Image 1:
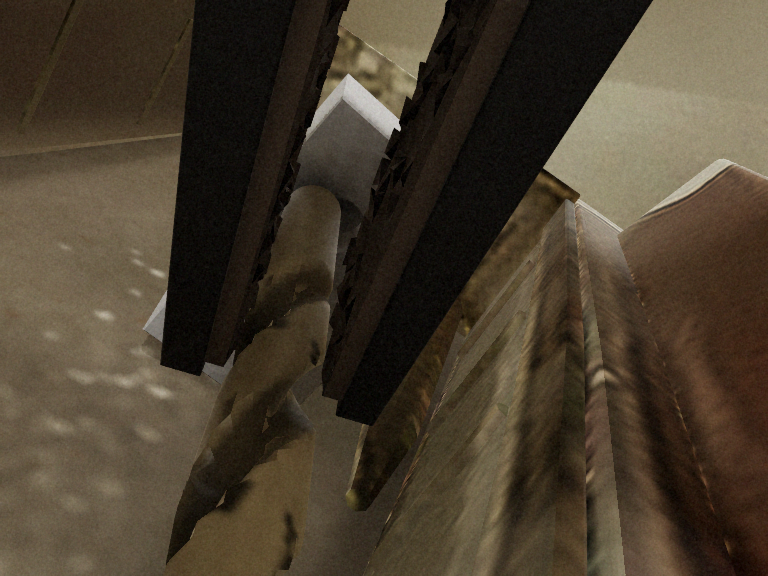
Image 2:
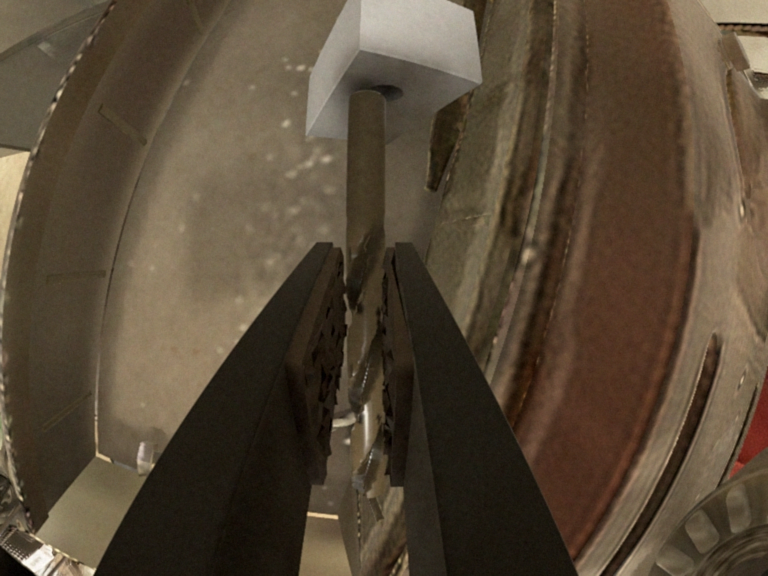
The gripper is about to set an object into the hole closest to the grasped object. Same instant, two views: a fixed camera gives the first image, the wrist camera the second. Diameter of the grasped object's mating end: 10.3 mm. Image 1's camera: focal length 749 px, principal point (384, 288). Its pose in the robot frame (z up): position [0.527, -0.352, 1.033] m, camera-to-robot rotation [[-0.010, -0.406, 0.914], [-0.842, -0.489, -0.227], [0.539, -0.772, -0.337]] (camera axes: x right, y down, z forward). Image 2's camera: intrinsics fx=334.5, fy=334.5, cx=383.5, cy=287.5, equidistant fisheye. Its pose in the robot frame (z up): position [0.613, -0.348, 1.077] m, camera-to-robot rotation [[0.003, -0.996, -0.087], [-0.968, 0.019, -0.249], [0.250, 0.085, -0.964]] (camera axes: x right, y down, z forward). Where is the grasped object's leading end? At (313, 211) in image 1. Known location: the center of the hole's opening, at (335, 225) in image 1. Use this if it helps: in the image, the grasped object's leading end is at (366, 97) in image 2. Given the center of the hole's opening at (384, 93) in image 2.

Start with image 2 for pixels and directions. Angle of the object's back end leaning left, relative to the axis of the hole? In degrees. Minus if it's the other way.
0

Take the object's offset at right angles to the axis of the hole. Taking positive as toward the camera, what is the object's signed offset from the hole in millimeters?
+2 mm

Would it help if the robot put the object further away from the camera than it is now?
Yes

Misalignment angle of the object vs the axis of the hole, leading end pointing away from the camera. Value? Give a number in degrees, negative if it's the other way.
1
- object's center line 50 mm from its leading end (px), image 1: (284, 332)
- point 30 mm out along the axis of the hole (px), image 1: (326, 290)
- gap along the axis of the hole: 2 mm
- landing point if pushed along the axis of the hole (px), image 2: (367, 90)
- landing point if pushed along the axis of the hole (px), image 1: (314, 207)
